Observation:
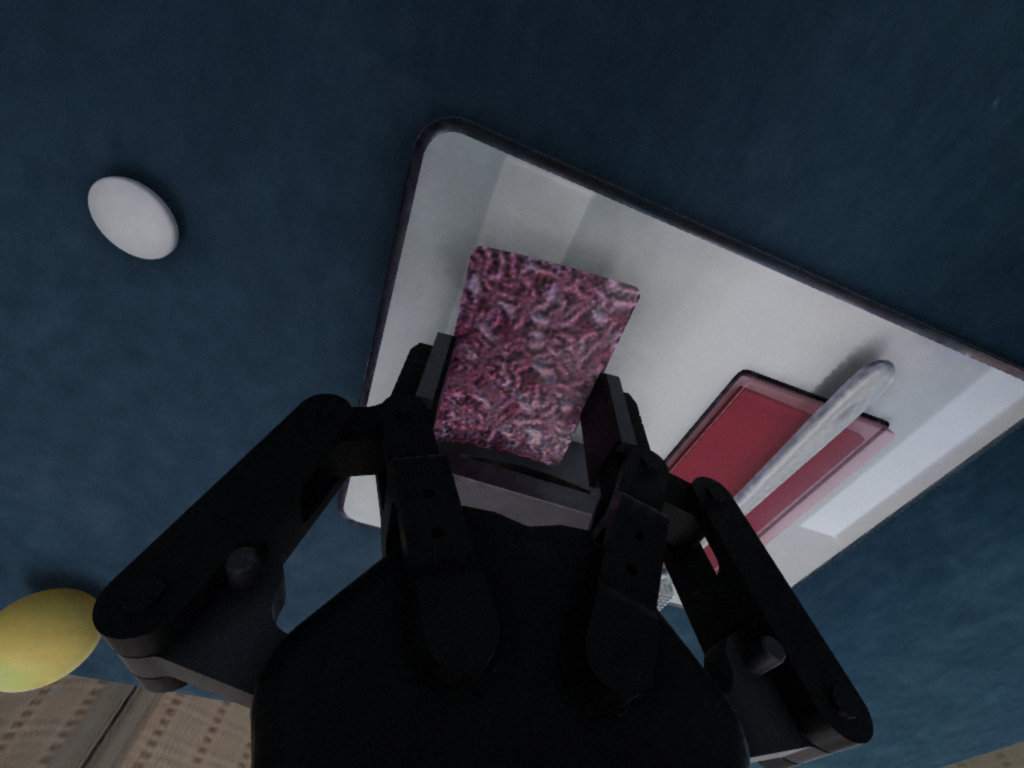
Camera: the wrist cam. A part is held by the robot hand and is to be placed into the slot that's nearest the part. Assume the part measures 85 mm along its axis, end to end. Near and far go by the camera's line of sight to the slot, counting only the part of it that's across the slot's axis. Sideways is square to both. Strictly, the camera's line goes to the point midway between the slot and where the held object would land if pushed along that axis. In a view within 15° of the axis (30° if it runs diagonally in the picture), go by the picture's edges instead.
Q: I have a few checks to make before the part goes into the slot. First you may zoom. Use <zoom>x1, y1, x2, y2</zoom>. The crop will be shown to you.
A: <zoom>230, 210, 640, 620</zoom>
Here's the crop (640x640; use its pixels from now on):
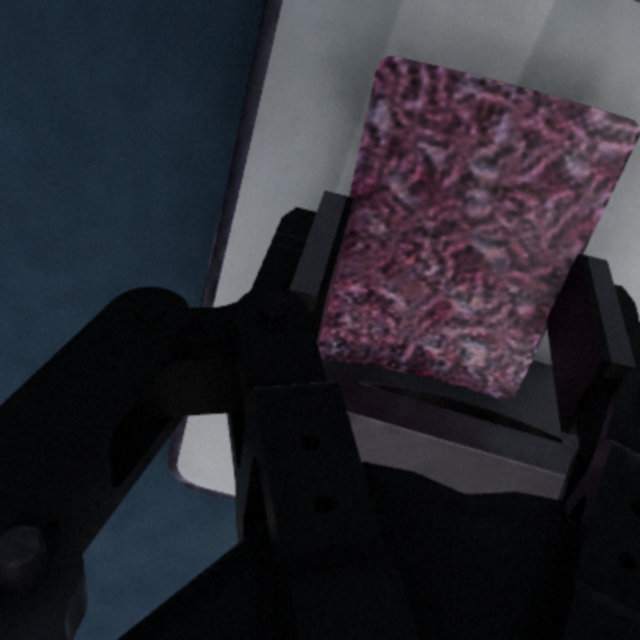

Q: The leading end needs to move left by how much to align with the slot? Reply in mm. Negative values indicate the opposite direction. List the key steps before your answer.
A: Leading end at (415, 377), slot at (469, 409)
Gap along the axis ≈ 3.3 mm
Pushed straight in, it lands at (411, 385)
Its miss has a component of 62.1 px left
Scale that way ≈ 3.64 px/mm
Offset = 62.1 / 3.64 = 17.1 mm
Answer: -17.1

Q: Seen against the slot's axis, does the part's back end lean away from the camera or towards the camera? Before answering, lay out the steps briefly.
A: If it were straight, the part would be seen about 48° from end-on
It's seen about 45° from end-on
Its back end leans 48 - 45 = 3° towards the camera, so its leading end points away from the camera
Answer: Towards

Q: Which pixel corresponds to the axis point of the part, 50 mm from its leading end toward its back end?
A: (466, 229)

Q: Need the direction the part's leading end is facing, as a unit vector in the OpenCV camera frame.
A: [-0.26, 0.77, 0.58]

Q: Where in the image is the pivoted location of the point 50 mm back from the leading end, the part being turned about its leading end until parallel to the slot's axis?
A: (487, 231)
